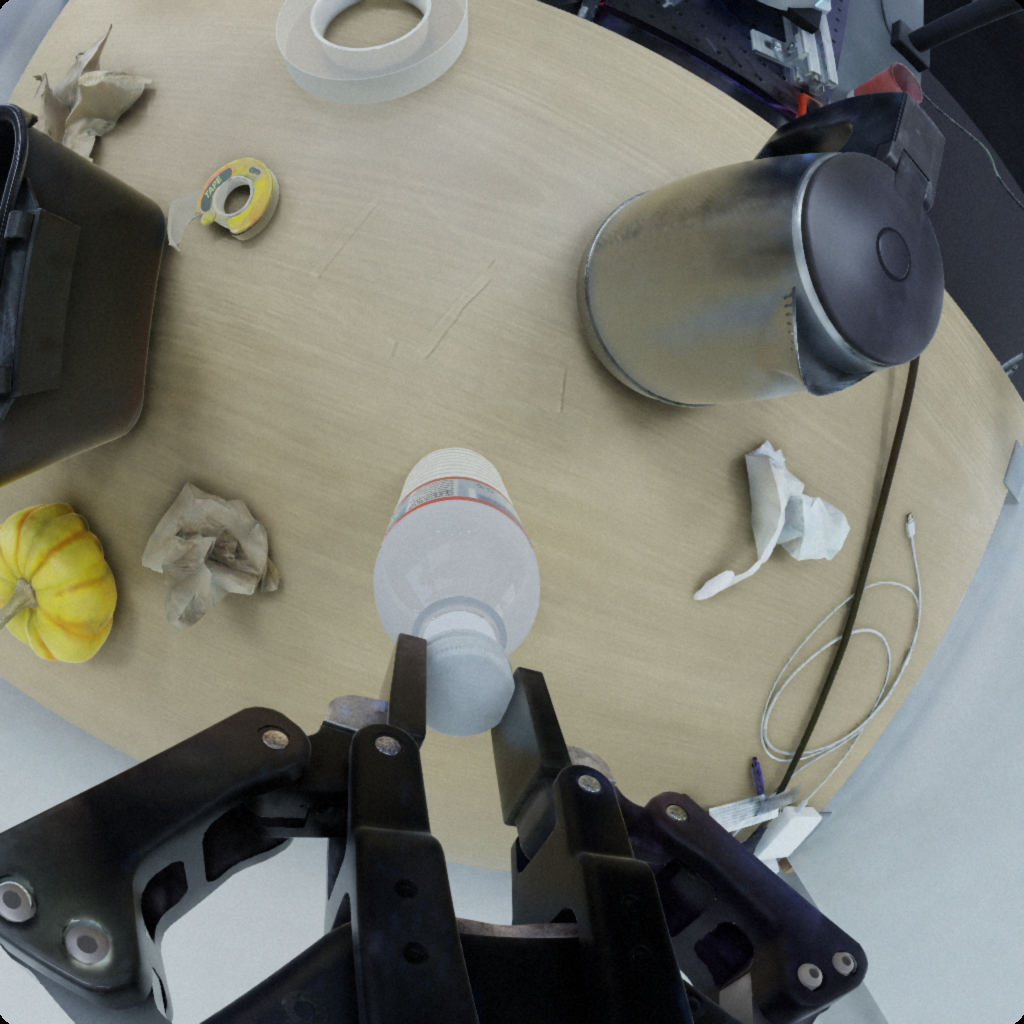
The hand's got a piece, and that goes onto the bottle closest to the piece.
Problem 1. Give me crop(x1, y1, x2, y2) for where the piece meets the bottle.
crop(380, 580, 560, 760)
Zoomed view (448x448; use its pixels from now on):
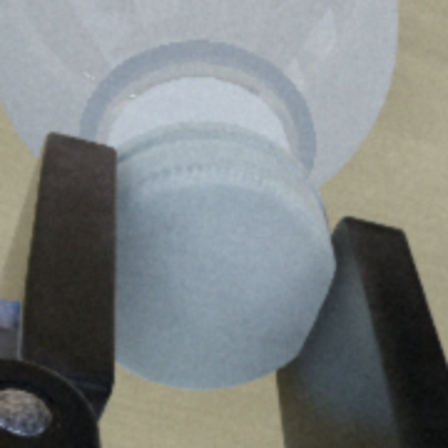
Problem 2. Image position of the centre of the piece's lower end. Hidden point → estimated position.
x=198, y=235
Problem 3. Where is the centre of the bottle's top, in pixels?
x=199, y=199
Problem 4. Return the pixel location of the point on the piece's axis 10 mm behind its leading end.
x=204, y=283
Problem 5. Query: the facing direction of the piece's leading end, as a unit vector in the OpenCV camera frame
[-0.16, -0.19, 0.97]
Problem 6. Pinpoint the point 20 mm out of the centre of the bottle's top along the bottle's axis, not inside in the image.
x=204, y=307
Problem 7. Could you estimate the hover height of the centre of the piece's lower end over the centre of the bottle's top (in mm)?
7.5
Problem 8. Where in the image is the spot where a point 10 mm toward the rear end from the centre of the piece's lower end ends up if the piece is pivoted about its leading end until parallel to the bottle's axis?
x=201, y=290
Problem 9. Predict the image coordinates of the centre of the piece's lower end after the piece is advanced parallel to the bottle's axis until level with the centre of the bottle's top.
x=196, y=198
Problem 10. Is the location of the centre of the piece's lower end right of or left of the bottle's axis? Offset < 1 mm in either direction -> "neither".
neither
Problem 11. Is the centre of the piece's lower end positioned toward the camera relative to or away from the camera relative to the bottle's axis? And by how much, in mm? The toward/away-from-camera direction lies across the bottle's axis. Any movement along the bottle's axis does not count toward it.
0.2 mm toward
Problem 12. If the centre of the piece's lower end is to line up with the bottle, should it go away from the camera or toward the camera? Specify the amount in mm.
0.2 mm away
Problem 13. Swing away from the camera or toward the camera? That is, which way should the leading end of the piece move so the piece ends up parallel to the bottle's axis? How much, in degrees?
5° toward
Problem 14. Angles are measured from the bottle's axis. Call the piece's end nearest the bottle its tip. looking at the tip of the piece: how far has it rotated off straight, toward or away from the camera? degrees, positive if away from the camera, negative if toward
+5°
